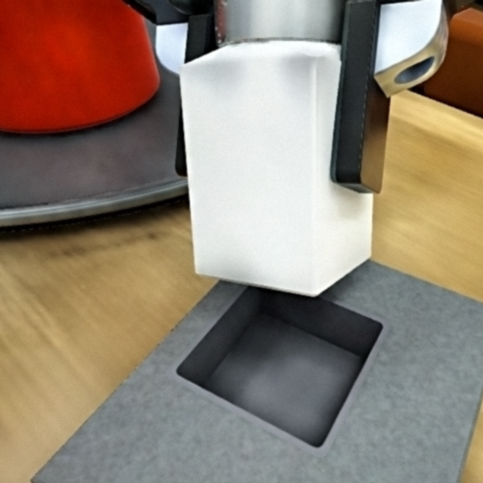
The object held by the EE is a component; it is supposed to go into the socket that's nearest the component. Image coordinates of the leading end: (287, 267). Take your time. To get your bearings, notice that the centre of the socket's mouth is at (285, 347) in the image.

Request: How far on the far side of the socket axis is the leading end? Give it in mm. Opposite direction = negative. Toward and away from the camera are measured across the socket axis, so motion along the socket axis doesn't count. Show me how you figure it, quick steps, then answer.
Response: Leading end at (287, 267), socket at (285, 347)
Gap along the axis ≈ 14.3 mm
Pushed straight in, it lands at (286, 302)
Its miss has a component of 44.2 px away from the camera
Scale that way ≈ 2.87 px/mm
Offset = 44.2 / 2.87 = 15.4 mm
Final answer: 15.4
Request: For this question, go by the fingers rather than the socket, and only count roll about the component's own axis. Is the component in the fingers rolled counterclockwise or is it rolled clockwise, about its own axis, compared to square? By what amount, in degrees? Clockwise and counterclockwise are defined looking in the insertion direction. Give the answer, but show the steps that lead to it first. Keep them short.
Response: Across its leading end, its midline runs from (234, 258) to (348, 276)
Square in the fingers, that would run from (231, 260) to (350, 274)
So it's rolled about 6° clockwise
Final answer: Clockwise, 6°
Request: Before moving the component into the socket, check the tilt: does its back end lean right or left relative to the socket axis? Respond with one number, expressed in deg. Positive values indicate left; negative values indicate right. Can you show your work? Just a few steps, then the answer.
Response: Leading end at (287, 267)
50 mm back along its center line: (283, 63)
If it were straight, that would be at (293, 79)
The difference has a component of 10.8 px left
At about 4.72 px/mm, that's 10.8 / 4.72 = 2.3 mm
Its back end leans asin(2.3 / 50) = 3° that way, so its leading end points right
Final answer: 3
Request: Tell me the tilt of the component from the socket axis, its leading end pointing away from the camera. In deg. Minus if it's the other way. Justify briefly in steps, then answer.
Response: If it were straight, the component would be seen about 46° from end-on
It's seen about 72° from end-on
Its back end leans 72 - 46 = 26° away from the camera, so its leading end points towards the camera
Final answer: -26
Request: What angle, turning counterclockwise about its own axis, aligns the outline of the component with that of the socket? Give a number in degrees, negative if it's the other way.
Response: 1
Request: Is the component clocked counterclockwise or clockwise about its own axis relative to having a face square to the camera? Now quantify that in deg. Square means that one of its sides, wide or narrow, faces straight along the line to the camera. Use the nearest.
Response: Clockwise, 30°
